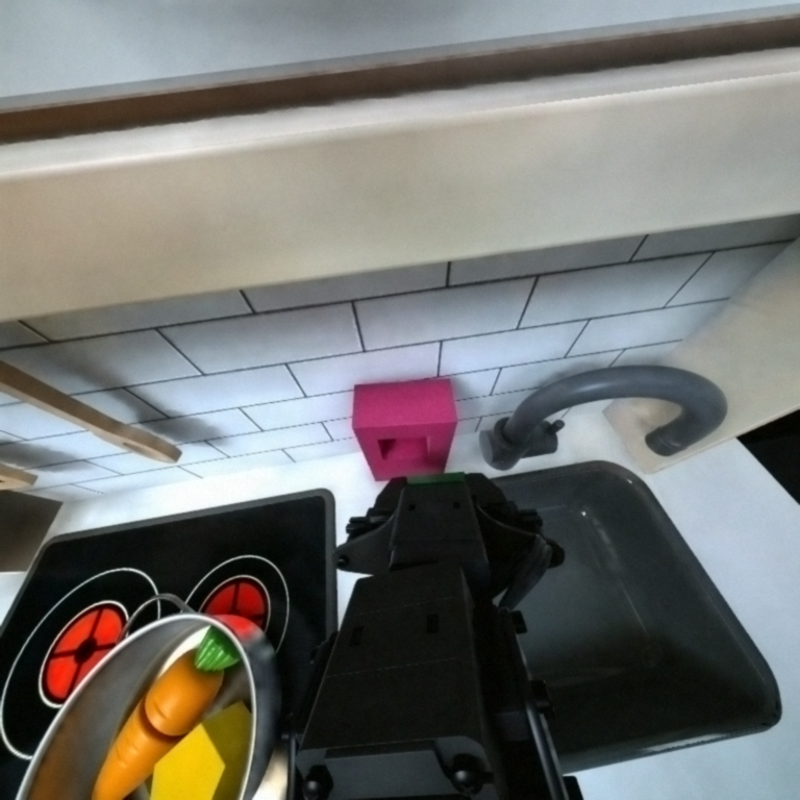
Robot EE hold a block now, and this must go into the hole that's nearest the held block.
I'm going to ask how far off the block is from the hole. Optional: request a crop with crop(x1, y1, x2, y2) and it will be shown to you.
crop(340, 370, 550, 580)
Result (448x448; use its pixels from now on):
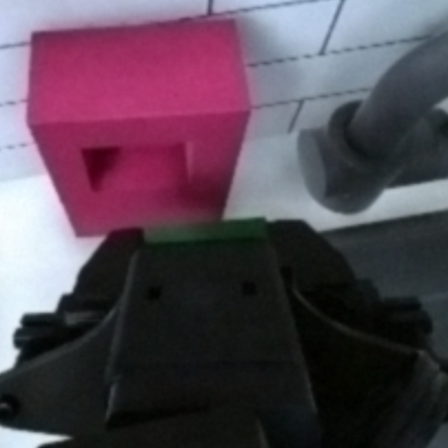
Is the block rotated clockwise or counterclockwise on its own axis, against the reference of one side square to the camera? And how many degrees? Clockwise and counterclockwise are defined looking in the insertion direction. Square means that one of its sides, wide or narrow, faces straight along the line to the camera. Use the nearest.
counterclockwise, 1°
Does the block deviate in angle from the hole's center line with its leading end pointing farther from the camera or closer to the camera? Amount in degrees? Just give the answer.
closer, 13°
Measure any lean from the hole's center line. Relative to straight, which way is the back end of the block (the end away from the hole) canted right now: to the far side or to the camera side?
Far side
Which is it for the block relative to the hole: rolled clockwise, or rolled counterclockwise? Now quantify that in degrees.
counterclockwise, 6°
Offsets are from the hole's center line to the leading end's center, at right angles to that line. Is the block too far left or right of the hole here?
right
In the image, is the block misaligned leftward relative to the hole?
No
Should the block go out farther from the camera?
Yes
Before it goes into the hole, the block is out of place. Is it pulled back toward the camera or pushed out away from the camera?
Pulled back
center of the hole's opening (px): [139, 169]
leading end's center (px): [205, 226]
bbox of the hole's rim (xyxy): [80, 141, 193, 192]
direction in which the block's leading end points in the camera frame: [-0.06, -0.93, 0.36]
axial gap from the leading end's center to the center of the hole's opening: 23.5 mm
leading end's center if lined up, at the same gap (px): [143, 234]
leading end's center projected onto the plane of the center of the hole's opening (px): [197, 160]
